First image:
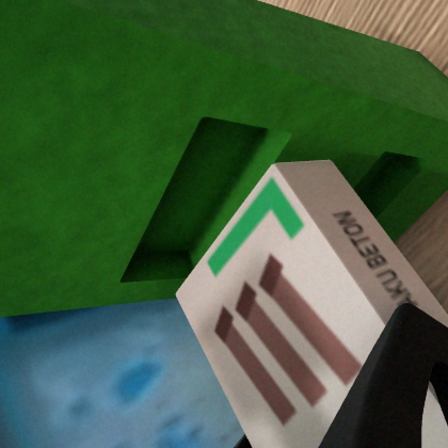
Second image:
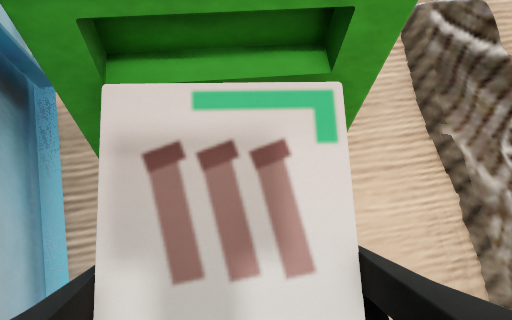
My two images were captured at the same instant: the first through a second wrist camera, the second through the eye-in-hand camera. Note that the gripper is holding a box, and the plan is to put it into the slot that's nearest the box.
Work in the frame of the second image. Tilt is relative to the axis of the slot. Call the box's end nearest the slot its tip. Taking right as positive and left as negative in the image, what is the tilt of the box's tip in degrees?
4.0°
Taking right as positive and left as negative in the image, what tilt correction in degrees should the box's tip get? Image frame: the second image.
-4.0°
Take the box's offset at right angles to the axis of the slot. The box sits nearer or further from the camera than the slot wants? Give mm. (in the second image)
Further, 14 mm.
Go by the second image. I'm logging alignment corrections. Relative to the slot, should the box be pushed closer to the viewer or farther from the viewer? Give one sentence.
It should be pushed closer to the viewer.
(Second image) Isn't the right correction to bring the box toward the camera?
Yes
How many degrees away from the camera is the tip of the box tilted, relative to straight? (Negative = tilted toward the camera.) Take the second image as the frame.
-11.4°
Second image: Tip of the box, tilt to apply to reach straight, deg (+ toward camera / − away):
-11.4°
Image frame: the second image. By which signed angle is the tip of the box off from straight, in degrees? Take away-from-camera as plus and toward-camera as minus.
-11.4°
